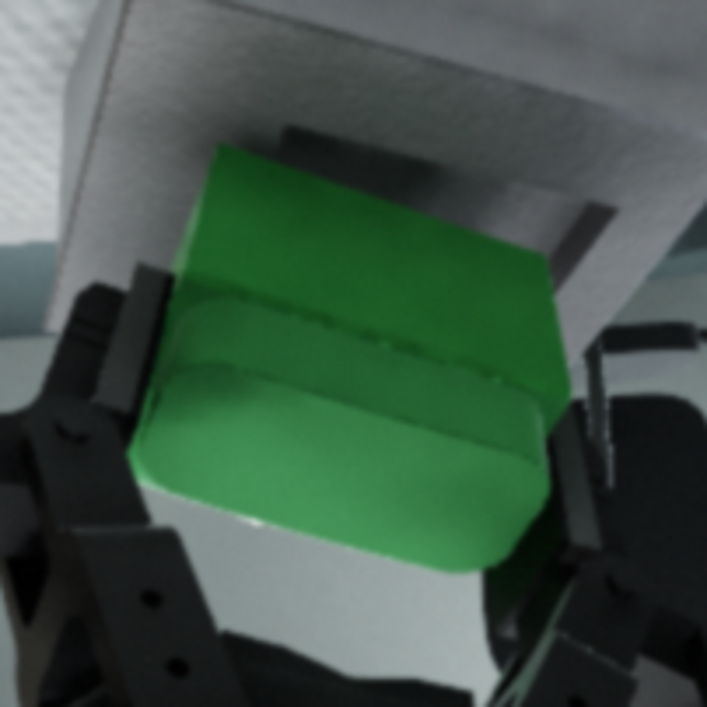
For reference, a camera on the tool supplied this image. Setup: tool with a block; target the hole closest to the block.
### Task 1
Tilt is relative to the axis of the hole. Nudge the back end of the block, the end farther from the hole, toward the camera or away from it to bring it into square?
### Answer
Away from it
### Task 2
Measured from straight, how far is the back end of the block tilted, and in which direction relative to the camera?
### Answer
18.0°, toward the camera
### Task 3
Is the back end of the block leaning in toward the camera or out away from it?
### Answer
toward
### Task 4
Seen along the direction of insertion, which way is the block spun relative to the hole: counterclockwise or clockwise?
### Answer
It's spun clockwise.
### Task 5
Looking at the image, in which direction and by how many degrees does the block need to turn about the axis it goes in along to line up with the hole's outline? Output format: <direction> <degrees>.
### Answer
counterclockwise 2.1
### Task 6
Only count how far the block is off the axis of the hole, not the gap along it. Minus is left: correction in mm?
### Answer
13.1 mm
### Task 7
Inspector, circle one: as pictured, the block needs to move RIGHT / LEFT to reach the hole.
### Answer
Right
